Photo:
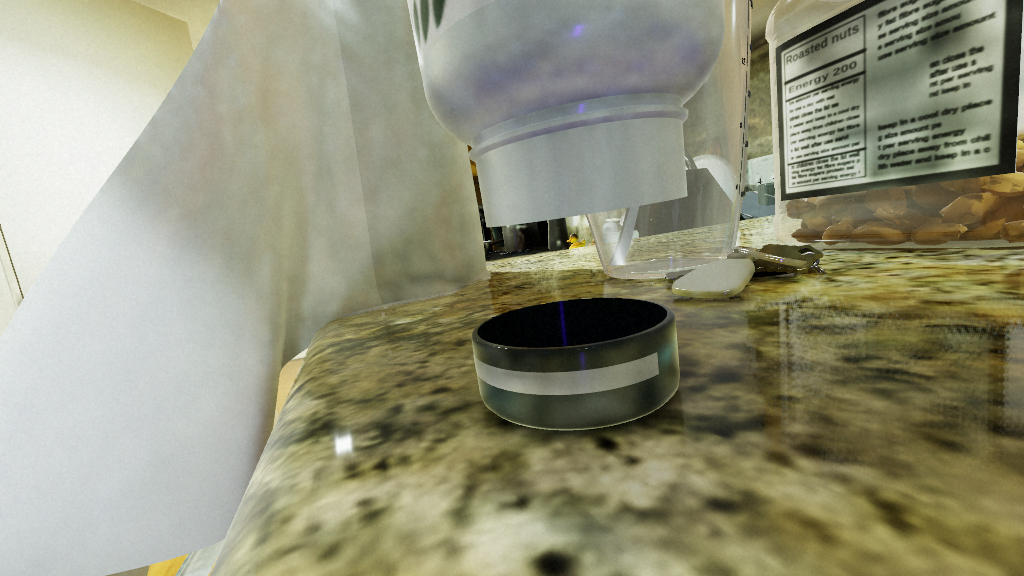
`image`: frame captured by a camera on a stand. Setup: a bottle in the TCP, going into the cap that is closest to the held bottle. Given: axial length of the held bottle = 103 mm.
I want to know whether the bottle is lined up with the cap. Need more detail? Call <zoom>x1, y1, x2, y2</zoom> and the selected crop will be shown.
<zoom>290, 10, 800, 520</zoom>
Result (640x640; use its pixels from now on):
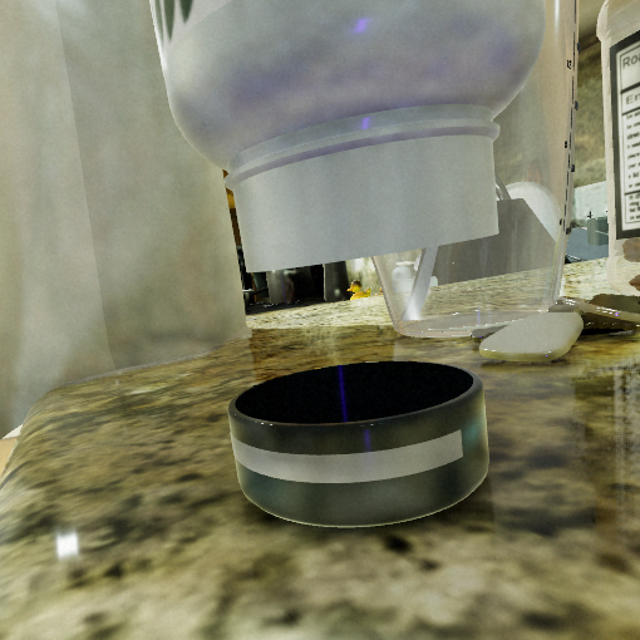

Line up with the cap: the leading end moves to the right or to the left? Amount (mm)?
4.9 mm left

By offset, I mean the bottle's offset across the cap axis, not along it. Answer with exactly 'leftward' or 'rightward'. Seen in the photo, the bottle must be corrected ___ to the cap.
leftward

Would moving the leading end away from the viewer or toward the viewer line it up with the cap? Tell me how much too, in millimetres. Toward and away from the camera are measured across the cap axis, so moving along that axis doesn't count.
0.8 mm away

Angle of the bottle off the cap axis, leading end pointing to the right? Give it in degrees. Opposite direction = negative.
1

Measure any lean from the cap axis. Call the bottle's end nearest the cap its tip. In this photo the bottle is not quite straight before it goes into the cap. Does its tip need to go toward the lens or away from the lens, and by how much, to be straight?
Toward the lens, 3°

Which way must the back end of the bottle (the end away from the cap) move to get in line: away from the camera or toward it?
Away from the camera
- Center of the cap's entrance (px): (349, 386)
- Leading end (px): (366, 253)
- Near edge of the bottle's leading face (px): (371, 256)
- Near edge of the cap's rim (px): (349, 422)
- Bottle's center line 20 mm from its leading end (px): (349, 113)
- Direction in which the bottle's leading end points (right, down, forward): [0.16, 0.97, 0.19]
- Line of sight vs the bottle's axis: 88 degrees
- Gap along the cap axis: 20.6 mm
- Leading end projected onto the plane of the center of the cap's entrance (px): (380, 384)
